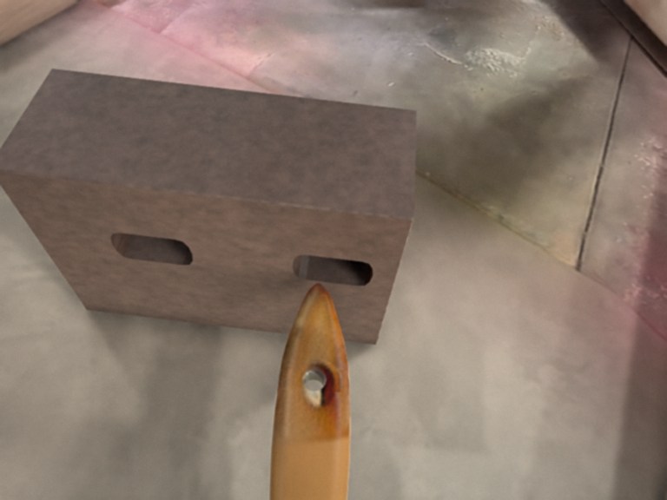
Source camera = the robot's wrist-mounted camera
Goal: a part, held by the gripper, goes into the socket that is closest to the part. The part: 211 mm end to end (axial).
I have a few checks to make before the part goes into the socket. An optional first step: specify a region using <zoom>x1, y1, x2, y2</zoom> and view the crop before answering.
<zoom>120, 120, 500, 500</zoom>
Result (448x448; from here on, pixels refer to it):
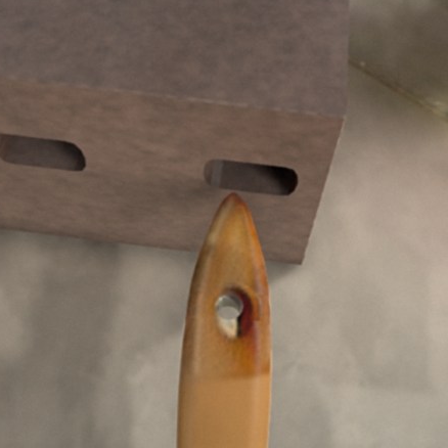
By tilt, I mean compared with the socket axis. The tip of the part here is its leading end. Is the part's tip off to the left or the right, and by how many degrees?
The left, 4°
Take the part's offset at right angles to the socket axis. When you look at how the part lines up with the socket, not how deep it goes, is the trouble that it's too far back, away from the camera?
Yes
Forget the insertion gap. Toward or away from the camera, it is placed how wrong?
Too far away from the camera
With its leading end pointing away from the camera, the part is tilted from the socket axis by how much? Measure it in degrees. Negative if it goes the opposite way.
-1
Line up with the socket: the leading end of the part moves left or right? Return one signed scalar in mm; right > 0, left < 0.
4
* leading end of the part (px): (234, 194)
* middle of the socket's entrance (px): (250, 178)
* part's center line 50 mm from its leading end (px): (224, 392)
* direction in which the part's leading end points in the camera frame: [0.03, -0.83, 0.56]
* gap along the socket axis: 4 mm
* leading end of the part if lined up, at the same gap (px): (248, 191)
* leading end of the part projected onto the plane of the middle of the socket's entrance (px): (236, 181)
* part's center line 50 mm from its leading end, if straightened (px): (206, 390)
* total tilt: 4°
